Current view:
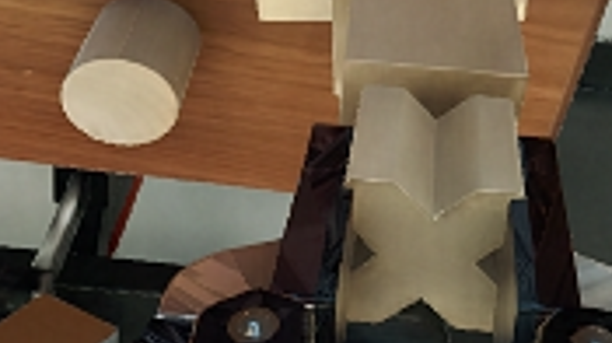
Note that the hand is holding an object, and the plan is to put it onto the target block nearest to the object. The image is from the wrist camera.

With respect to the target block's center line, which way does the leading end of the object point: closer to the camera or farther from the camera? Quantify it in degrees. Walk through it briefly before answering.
If it were straight, the object would be seen about 43° from end-on
It's seen about 34° from end-on
Its tail end leans 43 - 34 = 9° closer to the camera, so its leading end points farther from the camera
Answer: Farther, 9 degrees
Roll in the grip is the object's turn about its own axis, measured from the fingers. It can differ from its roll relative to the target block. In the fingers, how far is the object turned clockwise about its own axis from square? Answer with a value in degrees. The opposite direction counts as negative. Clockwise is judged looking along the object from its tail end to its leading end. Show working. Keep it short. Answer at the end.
Across its leading end, its midline runs from [356, 148] to [503, 162]
Square in the fingers, that would run from [356, 150] to [504, 160]
So it's rolled about 2° clockwise
Answer: 2
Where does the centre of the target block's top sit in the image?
[427, 137]
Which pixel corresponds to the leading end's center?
[430, 155]
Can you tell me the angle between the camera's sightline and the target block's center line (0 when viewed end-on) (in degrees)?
42 degrees
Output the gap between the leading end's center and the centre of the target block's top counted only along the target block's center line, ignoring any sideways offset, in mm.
4.2 mm
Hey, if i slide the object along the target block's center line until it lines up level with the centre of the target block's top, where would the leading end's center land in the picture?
[430, 137]
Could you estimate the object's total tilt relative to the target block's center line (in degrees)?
10 degrees
